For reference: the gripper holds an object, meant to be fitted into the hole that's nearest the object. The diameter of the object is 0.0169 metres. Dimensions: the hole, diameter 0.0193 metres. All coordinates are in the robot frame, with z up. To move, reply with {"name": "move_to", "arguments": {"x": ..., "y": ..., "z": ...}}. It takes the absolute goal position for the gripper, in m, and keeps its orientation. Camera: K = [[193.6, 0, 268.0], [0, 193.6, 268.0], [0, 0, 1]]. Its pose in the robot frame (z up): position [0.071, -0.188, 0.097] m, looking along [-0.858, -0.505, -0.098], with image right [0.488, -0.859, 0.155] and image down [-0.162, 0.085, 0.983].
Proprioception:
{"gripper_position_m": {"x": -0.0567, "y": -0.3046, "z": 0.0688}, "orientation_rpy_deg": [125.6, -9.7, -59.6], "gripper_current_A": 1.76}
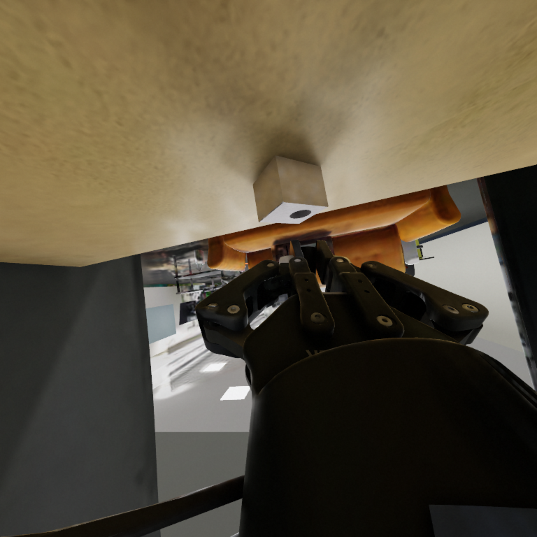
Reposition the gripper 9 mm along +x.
{"name": "move_to", "arguments": {"x": -0.0477, "y": -0.3046, "z": 0.0688}}
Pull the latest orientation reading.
[125.6, -9.7, -59.6]
